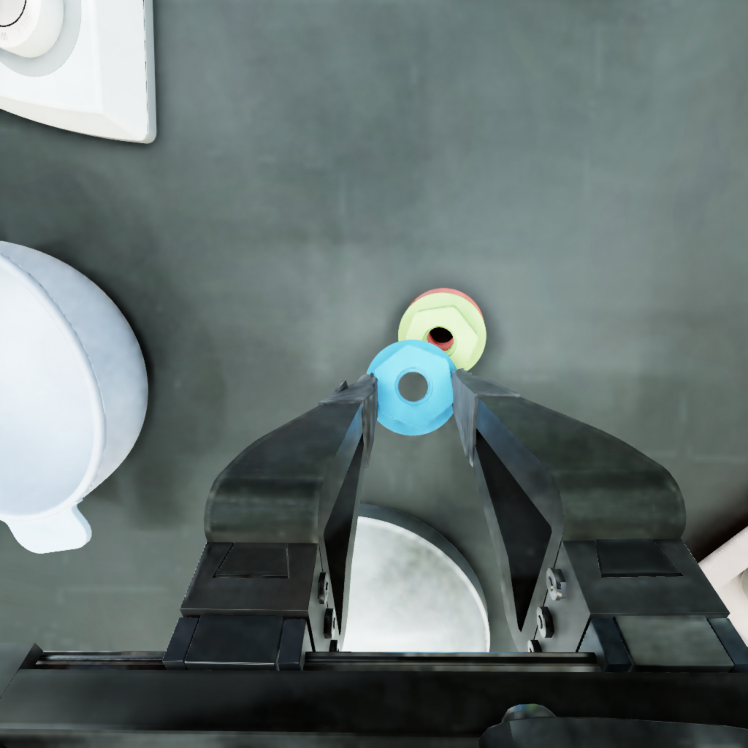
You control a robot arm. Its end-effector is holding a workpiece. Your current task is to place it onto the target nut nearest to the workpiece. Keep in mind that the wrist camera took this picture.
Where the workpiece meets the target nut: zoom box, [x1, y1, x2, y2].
[330, 270, 530, 470]
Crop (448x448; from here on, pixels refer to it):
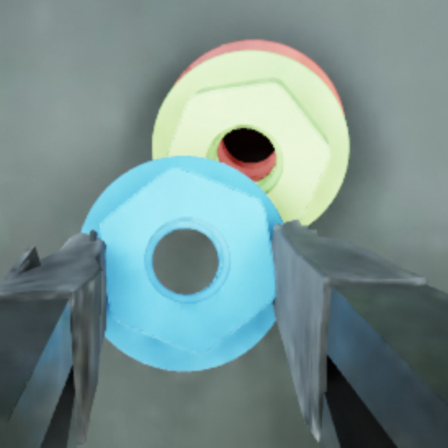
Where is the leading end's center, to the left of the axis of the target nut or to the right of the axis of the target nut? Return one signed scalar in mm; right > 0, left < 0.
-3.5
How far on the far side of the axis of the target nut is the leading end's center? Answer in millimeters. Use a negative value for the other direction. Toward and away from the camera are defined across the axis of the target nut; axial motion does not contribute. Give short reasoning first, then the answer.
Leading end at (183, 263), target nut at (244, 164)
Gap along the axis ≈ 9.4 mm
Pushed straight on, it lands at (190, 246)
Its miss has a component of 96.1 px to the far side
Scale that way ≈ 5.83 px/mm
Offset = 96.1 / 5.83 = 16.5 mm
=> 16.5
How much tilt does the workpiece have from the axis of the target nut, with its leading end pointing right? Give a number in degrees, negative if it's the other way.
-2
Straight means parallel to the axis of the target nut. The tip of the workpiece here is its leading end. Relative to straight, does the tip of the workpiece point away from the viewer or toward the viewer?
away
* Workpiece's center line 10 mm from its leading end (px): (186, 260)
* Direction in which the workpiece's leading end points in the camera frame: [0.04, 0.06, 1.00]
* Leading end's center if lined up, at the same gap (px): (240, 176)
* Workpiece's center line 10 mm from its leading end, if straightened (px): (174, 282)
